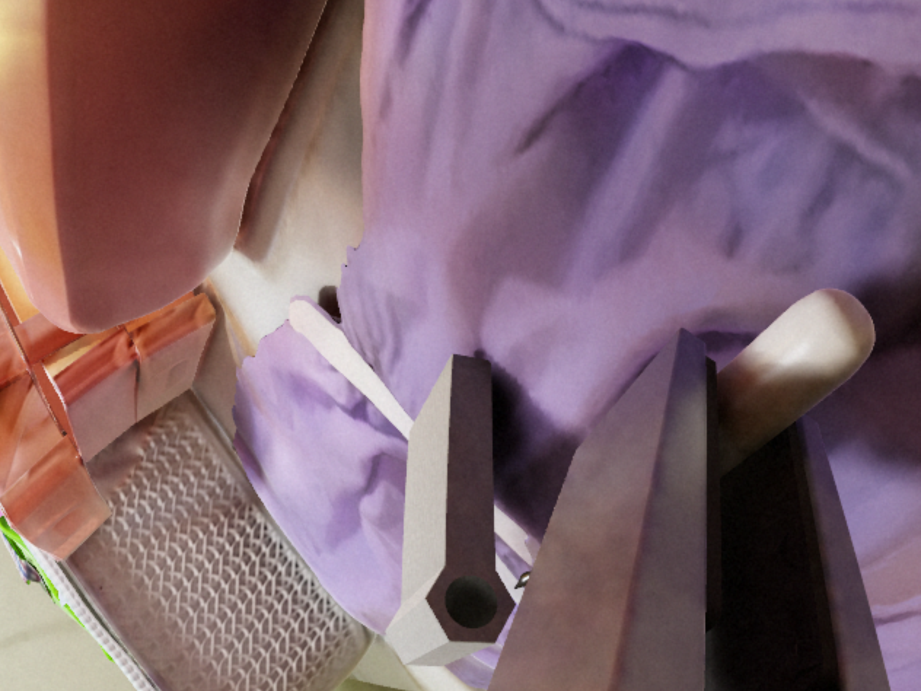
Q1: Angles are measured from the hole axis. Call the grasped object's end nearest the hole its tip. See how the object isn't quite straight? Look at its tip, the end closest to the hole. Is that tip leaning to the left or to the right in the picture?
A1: Left
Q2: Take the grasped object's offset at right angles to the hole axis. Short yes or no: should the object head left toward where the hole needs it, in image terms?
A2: Yes
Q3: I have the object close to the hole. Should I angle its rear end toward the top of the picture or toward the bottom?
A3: Bottom
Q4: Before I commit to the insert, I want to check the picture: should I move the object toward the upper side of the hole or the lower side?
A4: Move it toward the lower side in the picture.
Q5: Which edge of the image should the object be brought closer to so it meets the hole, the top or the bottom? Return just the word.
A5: bottom
